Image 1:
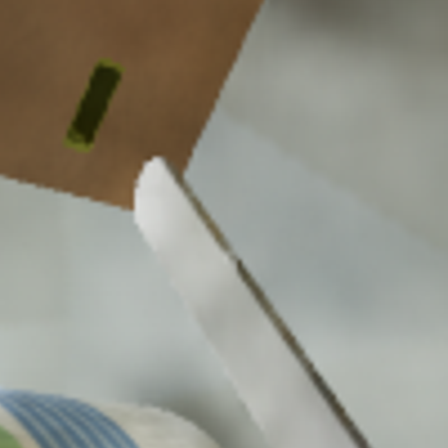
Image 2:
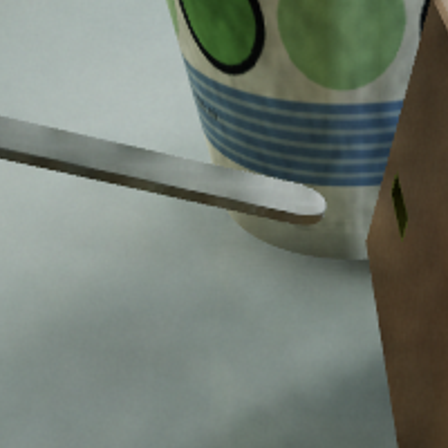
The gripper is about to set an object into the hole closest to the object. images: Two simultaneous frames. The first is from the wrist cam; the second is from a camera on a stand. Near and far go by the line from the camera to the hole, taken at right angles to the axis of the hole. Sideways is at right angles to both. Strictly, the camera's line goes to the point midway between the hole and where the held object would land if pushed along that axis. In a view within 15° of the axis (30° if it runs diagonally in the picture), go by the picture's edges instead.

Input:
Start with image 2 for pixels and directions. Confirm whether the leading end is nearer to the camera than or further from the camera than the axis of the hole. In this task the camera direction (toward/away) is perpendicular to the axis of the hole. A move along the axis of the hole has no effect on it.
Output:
Further
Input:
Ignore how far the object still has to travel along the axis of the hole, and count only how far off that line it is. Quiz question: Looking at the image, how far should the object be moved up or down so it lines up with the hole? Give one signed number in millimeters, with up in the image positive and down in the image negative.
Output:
+1.4 mm
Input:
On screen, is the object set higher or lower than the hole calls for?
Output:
lower
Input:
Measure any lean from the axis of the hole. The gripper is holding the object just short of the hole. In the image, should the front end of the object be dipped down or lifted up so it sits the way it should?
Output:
up
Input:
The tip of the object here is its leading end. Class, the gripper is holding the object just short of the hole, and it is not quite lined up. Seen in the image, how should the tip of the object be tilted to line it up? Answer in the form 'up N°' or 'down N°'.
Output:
up 6°
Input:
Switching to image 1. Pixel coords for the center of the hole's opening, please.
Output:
[93, 105]
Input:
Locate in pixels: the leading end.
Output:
[145, 178]
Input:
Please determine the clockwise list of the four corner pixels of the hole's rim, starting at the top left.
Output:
[97, 62], [121, 71], [89, 147], [65, 139]
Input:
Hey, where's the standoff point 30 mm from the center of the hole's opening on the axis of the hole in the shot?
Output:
[249, 272]
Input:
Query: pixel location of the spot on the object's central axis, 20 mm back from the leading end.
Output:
[226, 304]
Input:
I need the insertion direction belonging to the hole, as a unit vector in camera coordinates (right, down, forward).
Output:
[-0.55, -0.54, 0.64]
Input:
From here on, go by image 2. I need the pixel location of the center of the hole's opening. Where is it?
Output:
[399, 205]
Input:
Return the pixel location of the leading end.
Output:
[325, 210]
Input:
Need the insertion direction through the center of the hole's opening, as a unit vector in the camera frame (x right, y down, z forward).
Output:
[0.98, 0.14, 0.16]
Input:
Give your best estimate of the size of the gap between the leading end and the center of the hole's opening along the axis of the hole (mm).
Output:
6.3
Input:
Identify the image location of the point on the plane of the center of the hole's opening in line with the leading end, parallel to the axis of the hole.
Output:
[386, 217]
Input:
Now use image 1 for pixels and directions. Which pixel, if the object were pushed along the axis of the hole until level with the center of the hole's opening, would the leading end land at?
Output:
[117, 148]
